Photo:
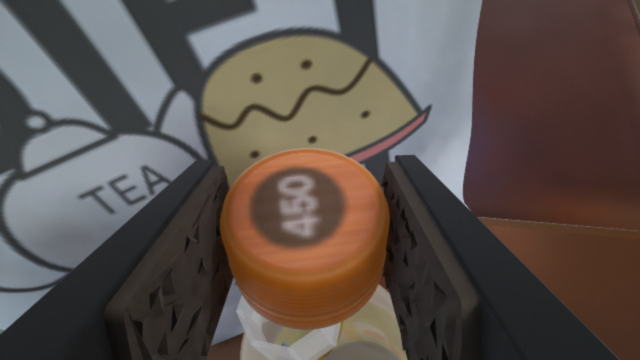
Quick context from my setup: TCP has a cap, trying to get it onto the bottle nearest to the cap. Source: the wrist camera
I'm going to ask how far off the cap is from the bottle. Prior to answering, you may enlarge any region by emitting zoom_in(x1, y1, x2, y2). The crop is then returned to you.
zoom_in(110, 0, 470, 360)
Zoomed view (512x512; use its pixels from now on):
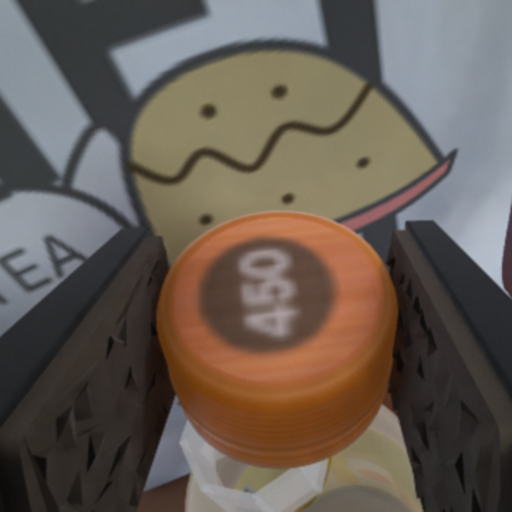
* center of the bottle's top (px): (248, 427)
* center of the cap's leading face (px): (282, 364)
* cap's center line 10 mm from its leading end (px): (279, 328)
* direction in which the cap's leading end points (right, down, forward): [0.02, 0.64, 0.76]
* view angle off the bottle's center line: 27 degrees
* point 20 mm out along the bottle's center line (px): (211, 380)

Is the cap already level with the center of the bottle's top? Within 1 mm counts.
no
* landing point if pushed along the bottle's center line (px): (310, 417)

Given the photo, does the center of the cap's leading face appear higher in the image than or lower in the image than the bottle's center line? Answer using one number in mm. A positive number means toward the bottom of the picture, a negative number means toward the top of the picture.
-0.9

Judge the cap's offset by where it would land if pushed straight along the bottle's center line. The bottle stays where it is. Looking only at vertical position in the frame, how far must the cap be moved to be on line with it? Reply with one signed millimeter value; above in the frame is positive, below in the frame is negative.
-0.9 mm

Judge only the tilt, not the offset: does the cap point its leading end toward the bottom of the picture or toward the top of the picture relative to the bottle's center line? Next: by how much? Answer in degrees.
3 degrees down

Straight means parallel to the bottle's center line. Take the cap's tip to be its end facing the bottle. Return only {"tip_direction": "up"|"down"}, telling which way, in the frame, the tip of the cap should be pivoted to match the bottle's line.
{"tip_direction": "up"}

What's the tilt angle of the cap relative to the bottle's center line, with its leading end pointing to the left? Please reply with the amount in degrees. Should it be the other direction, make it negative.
11

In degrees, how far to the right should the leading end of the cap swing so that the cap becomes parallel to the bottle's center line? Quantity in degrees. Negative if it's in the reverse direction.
11
